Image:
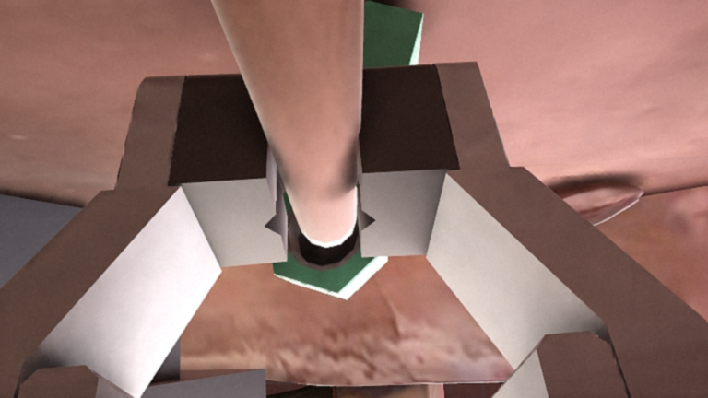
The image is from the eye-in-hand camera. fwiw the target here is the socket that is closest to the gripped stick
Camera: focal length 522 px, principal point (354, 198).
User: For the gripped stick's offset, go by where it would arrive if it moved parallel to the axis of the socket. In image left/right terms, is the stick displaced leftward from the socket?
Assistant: No
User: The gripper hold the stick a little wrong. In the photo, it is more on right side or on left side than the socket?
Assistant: Right side
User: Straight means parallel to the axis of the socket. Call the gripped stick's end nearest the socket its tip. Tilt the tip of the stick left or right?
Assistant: Right
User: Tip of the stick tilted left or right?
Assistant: Left
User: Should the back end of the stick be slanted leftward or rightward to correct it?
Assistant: It should be slanted leftward.
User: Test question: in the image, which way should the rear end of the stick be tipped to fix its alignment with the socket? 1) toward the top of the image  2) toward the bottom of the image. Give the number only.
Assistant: 1
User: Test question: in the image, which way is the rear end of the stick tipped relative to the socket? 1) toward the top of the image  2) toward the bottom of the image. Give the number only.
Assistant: 2
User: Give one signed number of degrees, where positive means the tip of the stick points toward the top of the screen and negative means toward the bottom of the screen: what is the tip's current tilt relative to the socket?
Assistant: 5
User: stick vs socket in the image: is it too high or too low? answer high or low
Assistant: low
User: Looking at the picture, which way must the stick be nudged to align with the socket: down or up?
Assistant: Up
